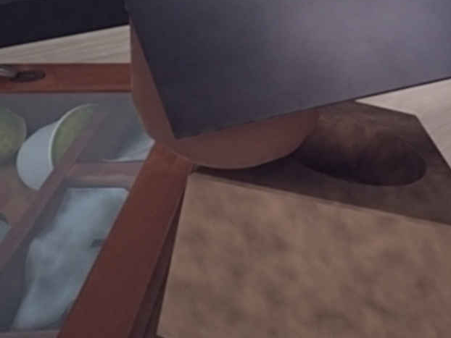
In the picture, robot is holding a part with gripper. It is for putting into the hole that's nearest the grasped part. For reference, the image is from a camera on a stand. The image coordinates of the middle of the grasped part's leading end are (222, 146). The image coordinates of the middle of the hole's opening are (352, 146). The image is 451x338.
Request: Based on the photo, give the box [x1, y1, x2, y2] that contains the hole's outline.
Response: [275, 119, 426, 186]

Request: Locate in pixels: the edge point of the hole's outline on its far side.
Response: (347, 122)

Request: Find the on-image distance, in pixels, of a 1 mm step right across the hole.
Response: 3.1

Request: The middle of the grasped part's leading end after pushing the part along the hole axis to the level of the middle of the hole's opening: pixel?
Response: (221, 154)

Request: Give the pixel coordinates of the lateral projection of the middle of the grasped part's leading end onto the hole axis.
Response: (353, 140)

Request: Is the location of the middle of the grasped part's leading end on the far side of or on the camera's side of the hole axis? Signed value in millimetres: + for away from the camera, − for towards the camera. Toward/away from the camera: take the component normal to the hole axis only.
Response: -21.5

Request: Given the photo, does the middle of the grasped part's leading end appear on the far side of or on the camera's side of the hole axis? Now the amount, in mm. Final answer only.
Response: 21.5 mm to the camera's side

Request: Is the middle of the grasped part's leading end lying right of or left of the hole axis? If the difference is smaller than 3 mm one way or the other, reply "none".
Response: Left

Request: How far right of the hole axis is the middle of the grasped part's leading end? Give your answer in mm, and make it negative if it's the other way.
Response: -34.3

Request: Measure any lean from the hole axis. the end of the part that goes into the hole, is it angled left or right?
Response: left

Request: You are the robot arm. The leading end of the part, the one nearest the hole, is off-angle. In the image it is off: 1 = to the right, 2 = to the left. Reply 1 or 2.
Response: 2

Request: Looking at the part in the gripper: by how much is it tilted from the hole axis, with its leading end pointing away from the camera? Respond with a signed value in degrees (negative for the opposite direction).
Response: 3

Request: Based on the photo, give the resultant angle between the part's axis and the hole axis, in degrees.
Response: 4

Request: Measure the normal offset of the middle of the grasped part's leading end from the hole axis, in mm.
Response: 40.5
